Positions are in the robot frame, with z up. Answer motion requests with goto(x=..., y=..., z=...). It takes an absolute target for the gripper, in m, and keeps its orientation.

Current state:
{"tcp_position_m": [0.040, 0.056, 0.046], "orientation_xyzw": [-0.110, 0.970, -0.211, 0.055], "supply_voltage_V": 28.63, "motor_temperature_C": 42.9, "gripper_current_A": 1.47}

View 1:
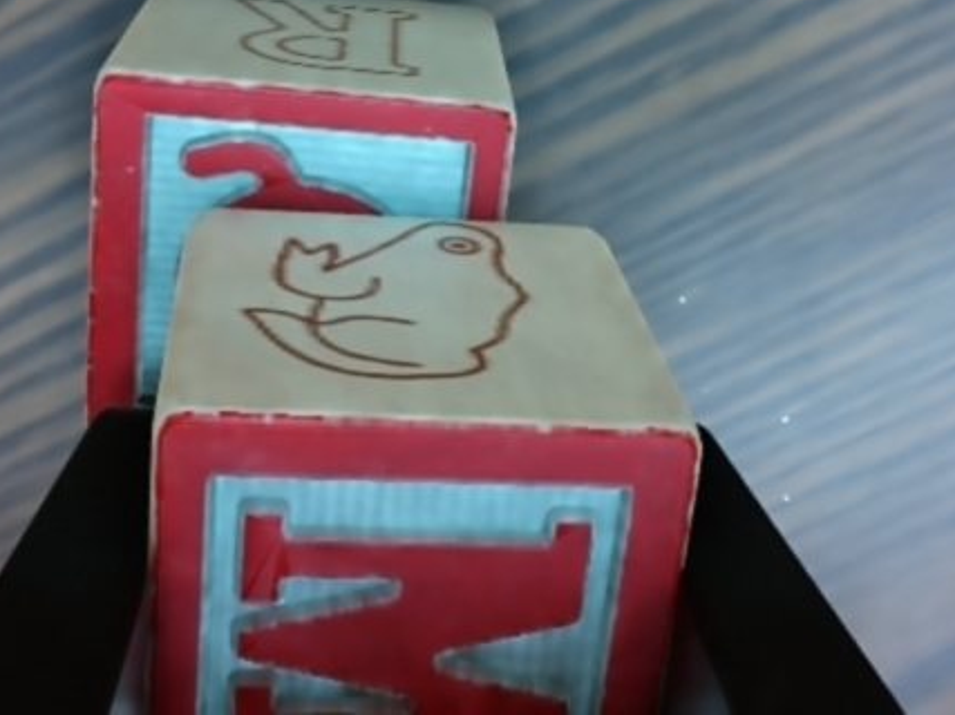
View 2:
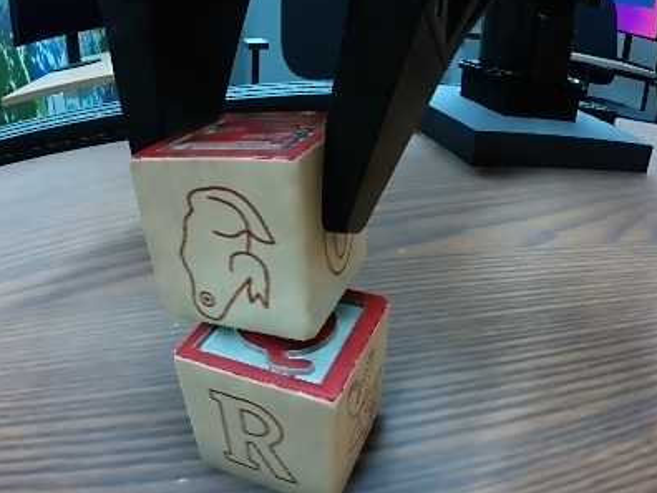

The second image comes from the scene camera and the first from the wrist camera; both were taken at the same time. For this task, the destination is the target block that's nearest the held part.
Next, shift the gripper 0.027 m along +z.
goto(x=0.040, y=0.056, z=0.073)
